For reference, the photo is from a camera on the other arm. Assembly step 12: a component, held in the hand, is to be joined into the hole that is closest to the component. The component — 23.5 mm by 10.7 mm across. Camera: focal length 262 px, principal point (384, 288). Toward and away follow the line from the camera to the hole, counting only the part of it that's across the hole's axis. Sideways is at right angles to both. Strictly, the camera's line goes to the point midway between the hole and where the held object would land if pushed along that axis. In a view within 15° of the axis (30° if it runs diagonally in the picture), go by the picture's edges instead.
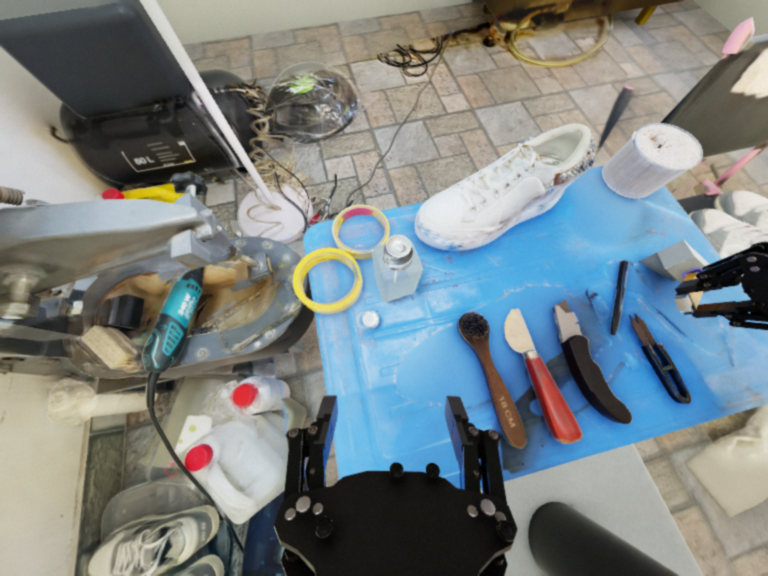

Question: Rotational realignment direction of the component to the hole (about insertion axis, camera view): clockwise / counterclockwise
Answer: counterclockwise
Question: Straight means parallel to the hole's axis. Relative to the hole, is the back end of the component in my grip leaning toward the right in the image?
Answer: No
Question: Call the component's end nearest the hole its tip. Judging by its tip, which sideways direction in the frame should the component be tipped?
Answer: Left
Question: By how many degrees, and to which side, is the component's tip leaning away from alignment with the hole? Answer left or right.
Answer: 14 degrees, right
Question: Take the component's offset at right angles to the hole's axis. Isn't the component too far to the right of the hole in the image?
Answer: No
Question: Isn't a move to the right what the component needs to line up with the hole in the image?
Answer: Yes
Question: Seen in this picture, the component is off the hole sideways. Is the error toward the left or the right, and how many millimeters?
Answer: Toward the left, 2.8 mm
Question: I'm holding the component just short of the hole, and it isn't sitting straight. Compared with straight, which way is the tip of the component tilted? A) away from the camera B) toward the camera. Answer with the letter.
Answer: A
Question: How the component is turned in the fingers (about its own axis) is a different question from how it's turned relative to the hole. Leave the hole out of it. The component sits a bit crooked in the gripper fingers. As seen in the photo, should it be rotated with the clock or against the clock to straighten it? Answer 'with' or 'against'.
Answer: against
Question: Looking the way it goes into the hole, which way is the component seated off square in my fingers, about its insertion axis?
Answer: Clockwise
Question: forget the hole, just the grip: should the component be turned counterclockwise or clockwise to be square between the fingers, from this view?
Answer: counterclockwise
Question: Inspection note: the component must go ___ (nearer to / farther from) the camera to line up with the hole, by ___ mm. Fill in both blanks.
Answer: Farther from, 4.1 mm
